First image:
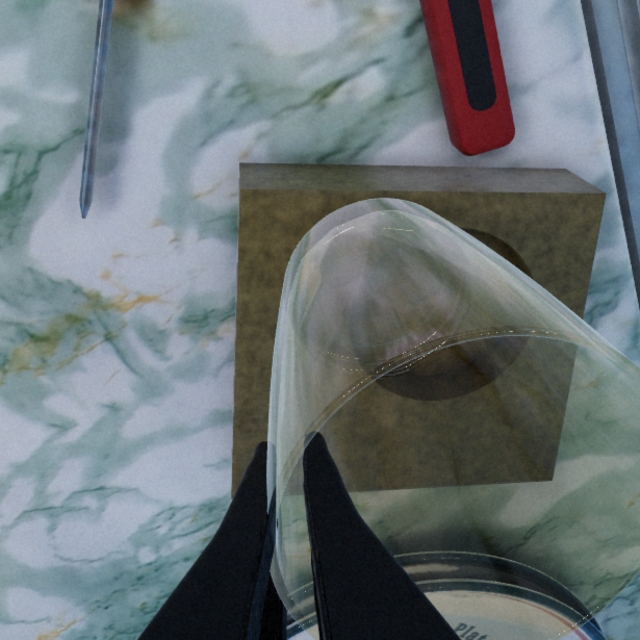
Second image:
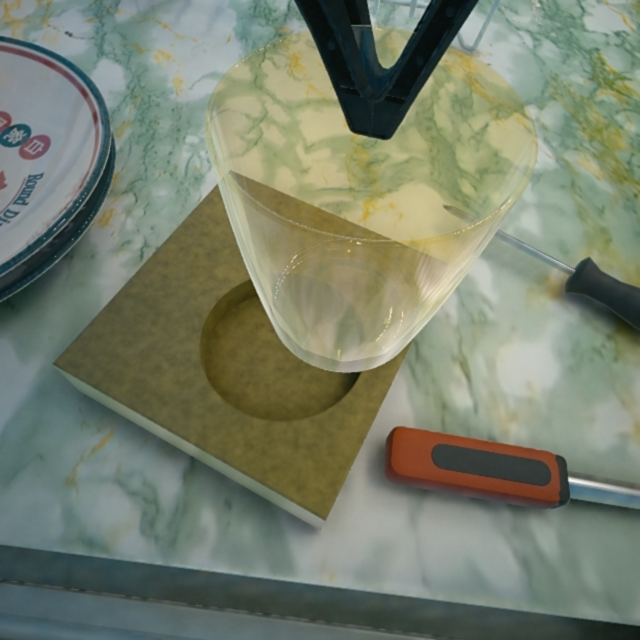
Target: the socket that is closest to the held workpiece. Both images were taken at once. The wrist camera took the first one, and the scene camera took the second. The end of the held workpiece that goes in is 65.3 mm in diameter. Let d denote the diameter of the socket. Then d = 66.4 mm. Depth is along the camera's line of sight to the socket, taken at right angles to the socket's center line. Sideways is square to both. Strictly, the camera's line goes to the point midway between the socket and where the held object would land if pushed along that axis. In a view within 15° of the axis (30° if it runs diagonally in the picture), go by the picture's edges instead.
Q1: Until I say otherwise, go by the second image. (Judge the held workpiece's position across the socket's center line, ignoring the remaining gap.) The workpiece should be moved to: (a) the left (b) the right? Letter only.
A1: a
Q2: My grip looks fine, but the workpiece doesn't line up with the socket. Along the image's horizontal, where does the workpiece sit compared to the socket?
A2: To the right of it.
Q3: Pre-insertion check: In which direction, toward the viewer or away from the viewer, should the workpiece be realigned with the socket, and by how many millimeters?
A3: Toward the viewer, 17.7 mm
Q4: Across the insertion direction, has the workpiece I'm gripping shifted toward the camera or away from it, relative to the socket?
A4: It has shifted away from the camera.
